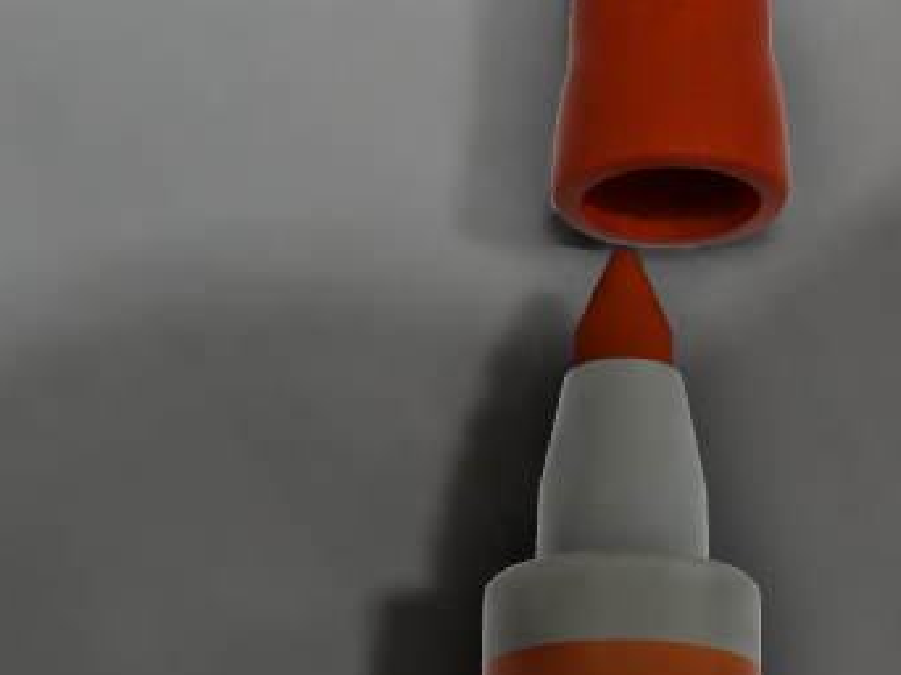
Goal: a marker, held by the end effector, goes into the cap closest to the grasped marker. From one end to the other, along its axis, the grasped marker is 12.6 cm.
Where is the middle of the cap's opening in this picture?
(670, 205)
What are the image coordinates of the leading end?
(624, 249)
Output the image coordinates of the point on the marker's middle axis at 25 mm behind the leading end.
(621, 642)
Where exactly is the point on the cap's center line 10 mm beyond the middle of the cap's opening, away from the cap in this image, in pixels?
(669, 360)
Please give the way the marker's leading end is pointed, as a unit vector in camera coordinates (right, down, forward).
[0.02, -0.98, 0.22]
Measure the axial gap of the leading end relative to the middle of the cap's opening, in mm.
2.9 mm
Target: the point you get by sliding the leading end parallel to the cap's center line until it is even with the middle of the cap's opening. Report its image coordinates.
(624, 204)
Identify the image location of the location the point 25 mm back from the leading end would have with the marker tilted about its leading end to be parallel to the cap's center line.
(620, 647)
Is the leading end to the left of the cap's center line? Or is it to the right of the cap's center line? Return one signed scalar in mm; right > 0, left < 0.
-2.8
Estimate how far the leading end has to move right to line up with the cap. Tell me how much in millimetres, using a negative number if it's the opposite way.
+2.8
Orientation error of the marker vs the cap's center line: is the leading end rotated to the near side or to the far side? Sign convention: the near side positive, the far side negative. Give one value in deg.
-3
